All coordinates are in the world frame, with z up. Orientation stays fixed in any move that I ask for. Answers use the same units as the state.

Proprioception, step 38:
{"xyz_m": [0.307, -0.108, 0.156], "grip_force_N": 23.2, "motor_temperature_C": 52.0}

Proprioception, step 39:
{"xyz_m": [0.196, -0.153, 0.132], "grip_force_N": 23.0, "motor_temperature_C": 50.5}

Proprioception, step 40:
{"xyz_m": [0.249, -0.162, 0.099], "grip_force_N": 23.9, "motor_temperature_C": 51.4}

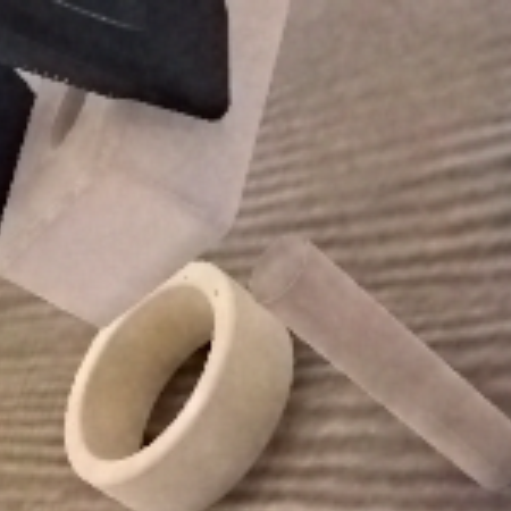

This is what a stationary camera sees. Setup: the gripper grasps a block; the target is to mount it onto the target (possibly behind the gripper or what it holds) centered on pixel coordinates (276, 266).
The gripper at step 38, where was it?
[0.307, -0.108, 0.156]

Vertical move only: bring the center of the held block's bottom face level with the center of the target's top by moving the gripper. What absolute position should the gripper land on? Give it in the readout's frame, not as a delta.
[0.249, -0.162, 0.086]
